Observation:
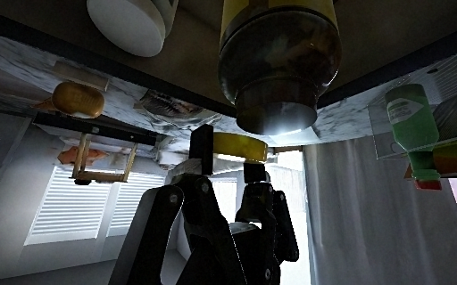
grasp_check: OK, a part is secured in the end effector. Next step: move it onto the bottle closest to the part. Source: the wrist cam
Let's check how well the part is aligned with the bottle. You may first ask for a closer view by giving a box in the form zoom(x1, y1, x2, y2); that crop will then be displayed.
zoom(160, 30, 360, 230)
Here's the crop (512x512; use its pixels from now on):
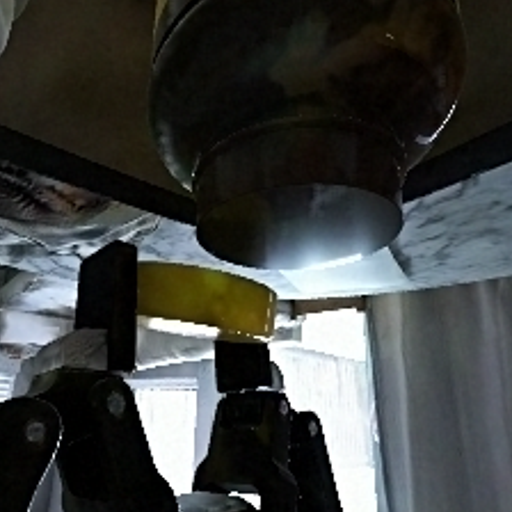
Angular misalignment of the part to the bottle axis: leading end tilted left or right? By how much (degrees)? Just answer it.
right, 7°
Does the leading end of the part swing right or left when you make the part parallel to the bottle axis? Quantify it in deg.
left, 7°
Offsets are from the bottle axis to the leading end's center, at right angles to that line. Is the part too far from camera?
Yes
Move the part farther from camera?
No
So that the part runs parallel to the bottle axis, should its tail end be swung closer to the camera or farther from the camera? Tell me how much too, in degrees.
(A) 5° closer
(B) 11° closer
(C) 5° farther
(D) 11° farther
A
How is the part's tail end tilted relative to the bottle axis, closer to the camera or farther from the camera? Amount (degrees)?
farther, 5°
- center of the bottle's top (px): (292, 238)
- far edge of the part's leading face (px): (199, 300)
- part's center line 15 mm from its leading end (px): (184, 329)
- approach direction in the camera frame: [0.07, -0.95, 0.29]
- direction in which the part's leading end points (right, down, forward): [0.17, -0.97, 0.19]
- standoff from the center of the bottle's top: 4.3 mm
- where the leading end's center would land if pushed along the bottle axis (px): (192, 273)
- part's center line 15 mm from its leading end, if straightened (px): (188, 329)
